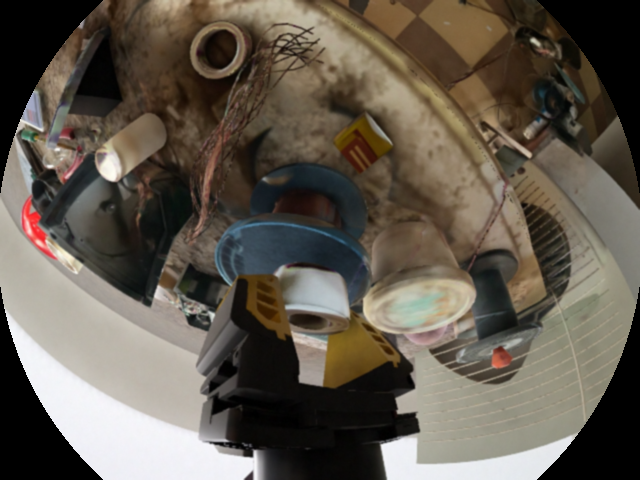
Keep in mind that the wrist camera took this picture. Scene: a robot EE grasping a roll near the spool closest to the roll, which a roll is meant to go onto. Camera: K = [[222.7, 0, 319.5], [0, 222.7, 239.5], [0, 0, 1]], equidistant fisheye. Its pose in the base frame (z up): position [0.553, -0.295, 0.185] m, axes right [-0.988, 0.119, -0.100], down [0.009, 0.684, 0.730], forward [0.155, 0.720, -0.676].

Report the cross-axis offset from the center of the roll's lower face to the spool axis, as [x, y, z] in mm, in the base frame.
[19.7, 16.9, 0.0]
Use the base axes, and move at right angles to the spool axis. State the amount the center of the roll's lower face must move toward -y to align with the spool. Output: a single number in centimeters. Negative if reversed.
-1.69
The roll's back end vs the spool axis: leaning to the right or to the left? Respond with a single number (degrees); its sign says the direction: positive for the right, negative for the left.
0
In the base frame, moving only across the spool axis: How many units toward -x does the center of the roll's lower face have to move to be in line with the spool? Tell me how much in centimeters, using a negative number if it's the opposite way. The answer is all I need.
-1.97
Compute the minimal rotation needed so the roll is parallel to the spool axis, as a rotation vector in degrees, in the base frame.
[0, 0, 0]
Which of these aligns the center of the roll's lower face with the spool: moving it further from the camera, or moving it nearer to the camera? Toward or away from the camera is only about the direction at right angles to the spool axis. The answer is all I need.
further
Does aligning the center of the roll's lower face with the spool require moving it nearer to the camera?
no
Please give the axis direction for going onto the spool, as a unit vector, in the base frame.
[0.00, 0.00, -1.00]
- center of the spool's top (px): (291, 279)
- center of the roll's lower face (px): (309, 284)
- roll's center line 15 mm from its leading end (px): (306, 303)
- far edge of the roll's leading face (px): (305, 300)
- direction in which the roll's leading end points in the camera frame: [0.11, -0.73, 0.68]
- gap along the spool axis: 1.46 cm
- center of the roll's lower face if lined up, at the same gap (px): (288, 294)
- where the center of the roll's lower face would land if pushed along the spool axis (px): (311, 267)
